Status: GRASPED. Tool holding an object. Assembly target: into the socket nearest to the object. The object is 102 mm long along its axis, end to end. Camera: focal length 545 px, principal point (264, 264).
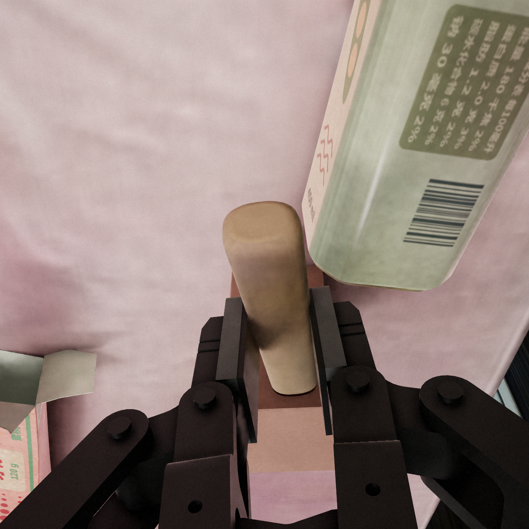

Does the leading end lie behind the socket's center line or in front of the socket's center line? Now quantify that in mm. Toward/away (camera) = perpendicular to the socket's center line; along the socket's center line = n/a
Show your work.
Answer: Leading end at (294, 377), socket at (294, 381)
Gap along the axis ≈ 16.9 mm
Pushed straight in, it lands at (296, 403)
Its miss has a component of 22.4 px toward the viewer
Scale that way ≈ 2.09 px/mm
Offset = 22.4 / 2.09 = 10.7 mm
Answer: 10.7 mm in front

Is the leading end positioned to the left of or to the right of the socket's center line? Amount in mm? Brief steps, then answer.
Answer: Leading end at (294, 377), socket at (294, 381)
Gap along the axis ≈ 16.9 mm
Pushed straight in, it lands at (296, 403)
Its miss has a component of 0.5 px to the right
Scale that way ≈ 2.48 px/mm
Offset = 0.5 / 2.48 = 0.2 mm
Answer: 0.2 mm right

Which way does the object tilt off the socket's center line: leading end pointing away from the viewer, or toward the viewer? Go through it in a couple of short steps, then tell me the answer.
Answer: Leading end at (294, 377)
50 mm back along its center line: (282, 322)
If it were straight, that would be at (287, 281)
The difference has a component of 34.8 px toward the viewer
At about 2.35 px/mm, that's 34.8 / 2.35 = 14.8 mm
Its rear end leans asin(14.8 / 50) = 17° that way, so its leading end points away from the viewer
Answer: Away
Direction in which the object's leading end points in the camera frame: [0.12, 0.51, 0.85]
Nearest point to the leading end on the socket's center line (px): (292, 355)
